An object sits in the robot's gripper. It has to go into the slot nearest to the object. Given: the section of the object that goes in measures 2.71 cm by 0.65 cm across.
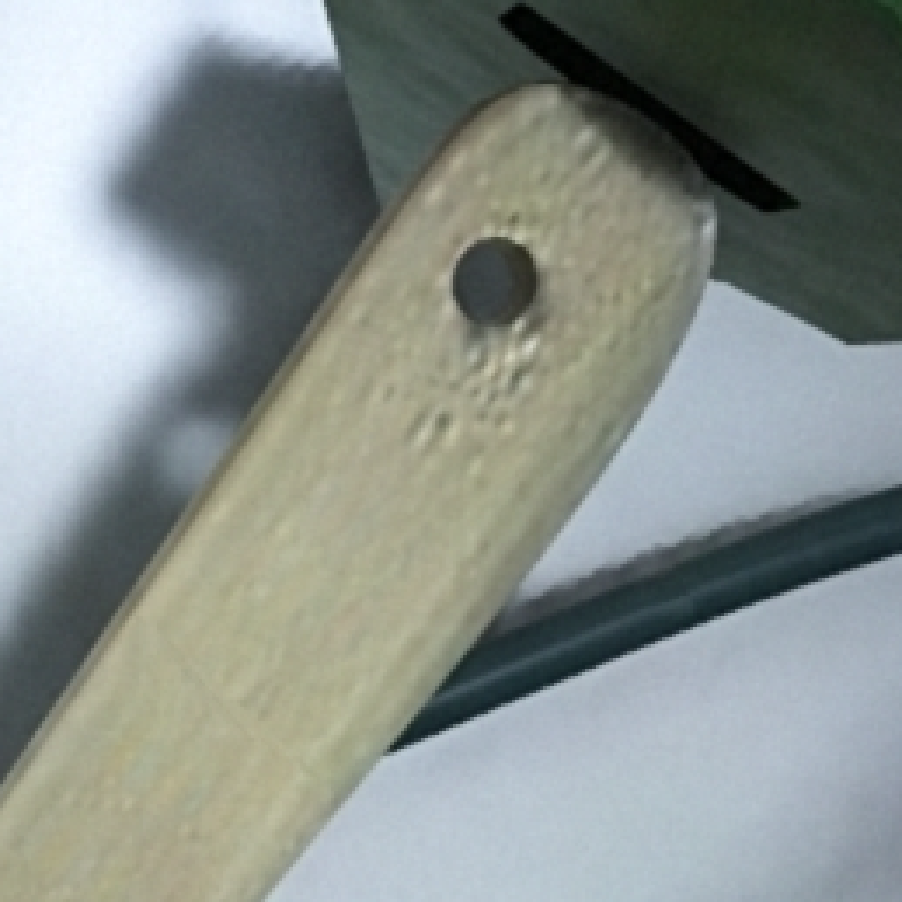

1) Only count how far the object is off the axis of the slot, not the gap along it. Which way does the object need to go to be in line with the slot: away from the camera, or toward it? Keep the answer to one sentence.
It needs to go away from the camera.
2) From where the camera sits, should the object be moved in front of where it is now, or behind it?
behind
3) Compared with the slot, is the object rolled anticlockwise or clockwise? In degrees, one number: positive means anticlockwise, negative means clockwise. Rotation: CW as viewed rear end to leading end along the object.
-4.8
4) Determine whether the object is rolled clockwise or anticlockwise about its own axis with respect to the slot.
clockwise
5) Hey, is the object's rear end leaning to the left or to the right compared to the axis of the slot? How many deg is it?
0.2° right
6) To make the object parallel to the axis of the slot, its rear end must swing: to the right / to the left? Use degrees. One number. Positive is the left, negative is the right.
0.2
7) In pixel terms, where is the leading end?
(641, 122)
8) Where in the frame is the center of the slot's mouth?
(644, 112)
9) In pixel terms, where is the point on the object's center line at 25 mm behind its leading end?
(465, 376)
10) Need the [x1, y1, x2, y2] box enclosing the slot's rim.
[498, 3, 800, 213]
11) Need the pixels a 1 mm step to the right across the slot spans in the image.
11.8
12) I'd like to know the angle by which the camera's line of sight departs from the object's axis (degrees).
72.1
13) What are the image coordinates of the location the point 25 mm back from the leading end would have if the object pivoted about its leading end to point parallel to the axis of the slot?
(463, 375)
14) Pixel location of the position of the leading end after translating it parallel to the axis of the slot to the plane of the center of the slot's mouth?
(657, 99)
